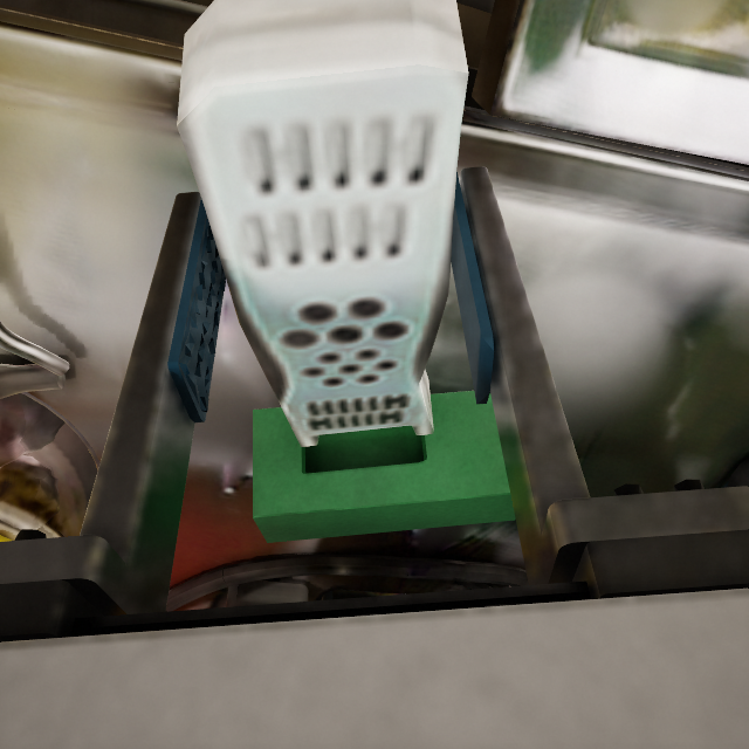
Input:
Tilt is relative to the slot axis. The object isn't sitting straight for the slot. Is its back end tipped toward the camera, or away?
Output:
Toward
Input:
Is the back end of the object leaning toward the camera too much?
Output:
Yes
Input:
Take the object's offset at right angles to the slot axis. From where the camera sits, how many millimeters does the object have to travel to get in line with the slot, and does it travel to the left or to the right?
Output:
2 mm, to the left
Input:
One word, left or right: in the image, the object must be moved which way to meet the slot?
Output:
left
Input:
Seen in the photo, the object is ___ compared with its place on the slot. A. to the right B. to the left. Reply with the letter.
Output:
A
